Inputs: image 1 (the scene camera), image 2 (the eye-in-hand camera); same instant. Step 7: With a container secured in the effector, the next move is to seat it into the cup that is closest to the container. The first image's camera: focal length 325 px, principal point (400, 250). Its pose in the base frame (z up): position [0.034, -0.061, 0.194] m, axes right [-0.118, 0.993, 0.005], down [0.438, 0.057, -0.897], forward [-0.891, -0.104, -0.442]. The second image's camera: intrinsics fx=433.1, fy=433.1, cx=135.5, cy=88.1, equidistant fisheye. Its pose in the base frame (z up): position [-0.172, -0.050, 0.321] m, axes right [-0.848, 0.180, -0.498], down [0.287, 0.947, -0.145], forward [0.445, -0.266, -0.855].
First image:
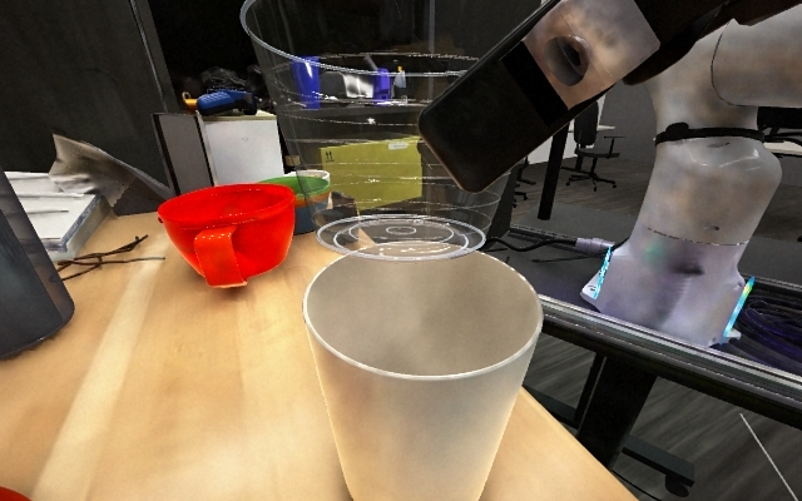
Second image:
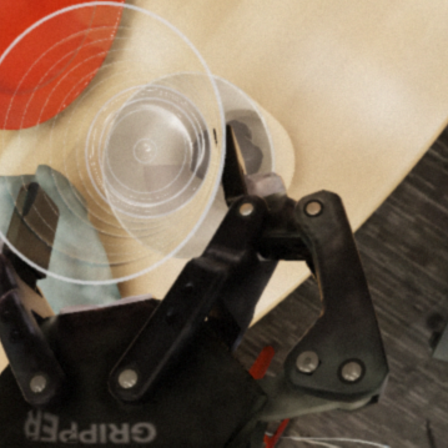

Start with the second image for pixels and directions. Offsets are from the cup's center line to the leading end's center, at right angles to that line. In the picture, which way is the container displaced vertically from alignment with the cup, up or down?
Up
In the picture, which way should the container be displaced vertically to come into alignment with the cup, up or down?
Down
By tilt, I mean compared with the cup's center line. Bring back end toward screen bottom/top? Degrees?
Toward screen bottom, 2°
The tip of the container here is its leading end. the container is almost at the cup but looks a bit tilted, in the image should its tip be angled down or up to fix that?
its tip should be angled up.
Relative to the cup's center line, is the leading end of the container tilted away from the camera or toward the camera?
Away
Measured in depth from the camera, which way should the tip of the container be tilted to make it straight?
Toward the camera
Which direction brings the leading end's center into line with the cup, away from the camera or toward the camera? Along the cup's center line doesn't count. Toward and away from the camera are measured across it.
Toward
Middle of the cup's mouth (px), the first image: (420, 288)
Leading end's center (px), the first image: (401, 239)
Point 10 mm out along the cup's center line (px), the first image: (420, 268)
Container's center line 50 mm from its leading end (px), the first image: (403, 97)
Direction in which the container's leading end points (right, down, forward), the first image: [-0.01, 0.95, 0.30]
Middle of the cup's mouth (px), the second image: (180, 164)
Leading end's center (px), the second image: (147, 151)
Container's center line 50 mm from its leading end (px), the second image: (100, 143)
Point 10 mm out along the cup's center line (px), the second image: (172, 165)
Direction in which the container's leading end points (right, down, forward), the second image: [0.37, 0.19, 0.91]
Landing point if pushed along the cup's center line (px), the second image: (170, 152)
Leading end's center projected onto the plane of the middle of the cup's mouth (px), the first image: (401, 293)
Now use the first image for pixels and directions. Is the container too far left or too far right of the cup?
left
